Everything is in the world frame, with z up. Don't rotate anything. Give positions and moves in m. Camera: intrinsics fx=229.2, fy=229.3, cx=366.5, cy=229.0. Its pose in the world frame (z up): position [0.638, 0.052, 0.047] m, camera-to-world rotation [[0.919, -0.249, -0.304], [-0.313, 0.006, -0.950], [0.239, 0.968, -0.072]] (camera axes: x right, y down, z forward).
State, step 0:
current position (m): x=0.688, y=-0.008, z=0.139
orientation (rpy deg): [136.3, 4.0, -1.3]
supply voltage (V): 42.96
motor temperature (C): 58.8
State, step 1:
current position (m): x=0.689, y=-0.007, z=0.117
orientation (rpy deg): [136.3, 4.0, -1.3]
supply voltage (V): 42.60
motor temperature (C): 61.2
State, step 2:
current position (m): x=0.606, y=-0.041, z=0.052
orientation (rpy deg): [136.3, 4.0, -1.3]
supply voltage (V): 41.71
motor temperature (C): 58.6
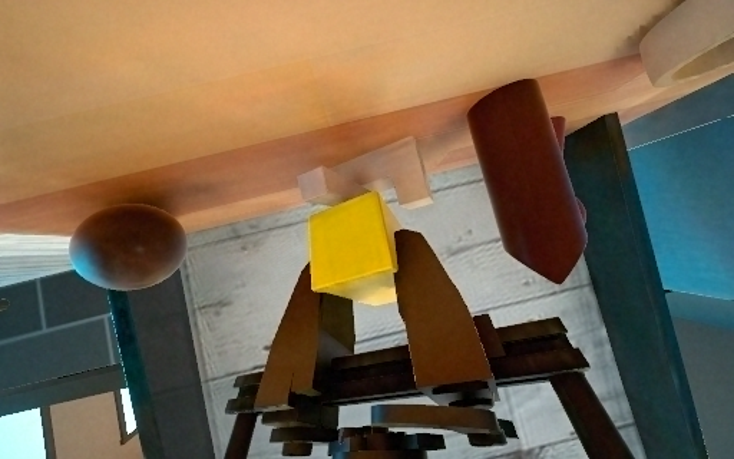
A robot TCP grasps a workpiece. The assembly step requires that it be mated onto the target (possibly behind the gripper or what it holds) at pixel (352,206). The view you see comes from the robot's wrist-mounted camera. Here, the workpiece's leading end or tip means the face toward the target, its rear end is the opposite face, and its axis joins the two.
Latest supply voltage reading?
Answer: 41.71 V

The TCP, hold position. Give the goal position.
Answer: x=0.606, y=-0.041, z=0.052

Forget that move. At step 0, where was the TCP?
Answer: x=0.688, y=-0.008, z=0.139
